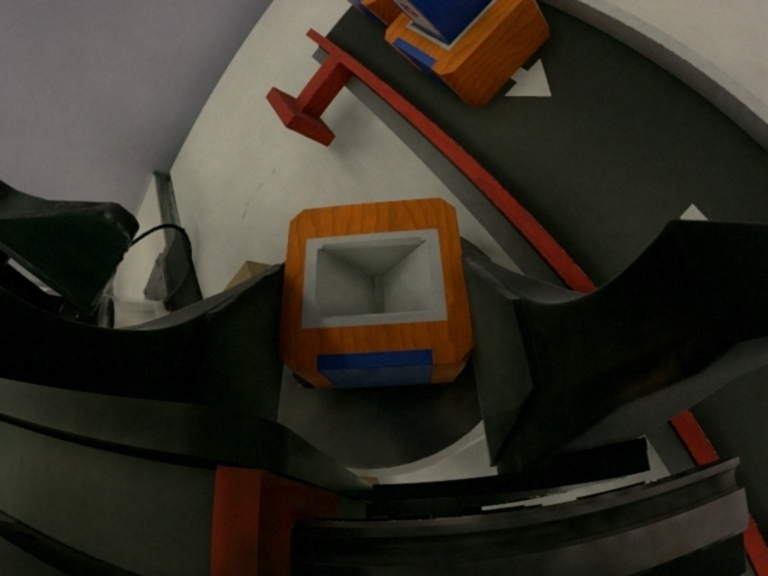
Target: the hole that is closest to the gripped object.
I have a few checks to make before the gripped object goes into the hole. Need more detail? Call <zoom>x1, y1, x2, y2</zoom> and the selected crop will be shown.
<zoom>210, 200, 520, 510</zoom>
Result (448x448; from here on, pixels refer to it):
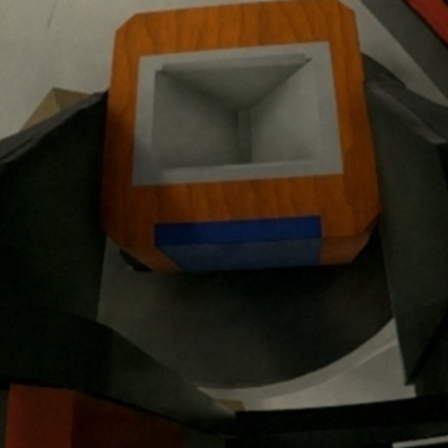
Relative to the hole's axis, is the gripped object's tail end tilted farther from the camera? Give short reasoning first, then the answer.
If it were straight, the gripped object would be seen about 34° from end-on
It's seen about 22° from end-on
Its tail end leans 34 - 22 = 12° closer to the camera, so its leading end points farther from the camera
Answer: No
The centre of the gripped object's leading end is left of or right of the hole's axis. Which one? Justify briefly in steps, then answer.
Leading end at (247, 160), hole at (233, 176)
Gap along the axis ≈ 10.6 mm
Pushed straight in, it lands at (253, 179)
Its miss has a component of 18.2 px right
Scale that way ≈ 3.34 px/mm
Offset = 18.2 / 3.34 = 5.4 mm
Answer: Right
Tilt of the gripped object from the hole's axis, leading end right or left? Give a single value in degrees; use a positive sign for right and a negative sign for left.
0
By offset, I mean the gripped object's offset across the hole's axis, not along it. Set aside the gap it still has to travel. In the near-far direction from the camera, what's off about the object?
It's too near the camera.
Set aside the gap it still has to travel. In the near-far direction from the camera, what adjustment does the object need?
Move it farther from the camera.
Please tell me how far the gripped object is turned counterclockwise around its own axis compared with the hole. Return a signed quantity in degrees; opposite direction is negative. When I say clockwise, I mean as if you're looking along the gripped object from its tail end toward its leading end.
5
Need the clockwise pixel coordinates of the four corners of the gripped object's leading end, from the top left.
(146, 74), (345, 59), (368, 261), (138, 272)
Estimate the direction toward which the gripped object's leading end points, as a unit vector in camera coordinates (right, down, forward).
[0.09, 0.41, 0.91]
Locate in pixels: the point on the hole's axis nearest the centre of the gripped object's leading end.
(226, 156)
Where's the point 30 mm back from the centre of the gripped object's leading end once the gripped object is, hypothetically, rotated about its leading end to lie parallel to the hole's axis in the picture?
(227, 93)
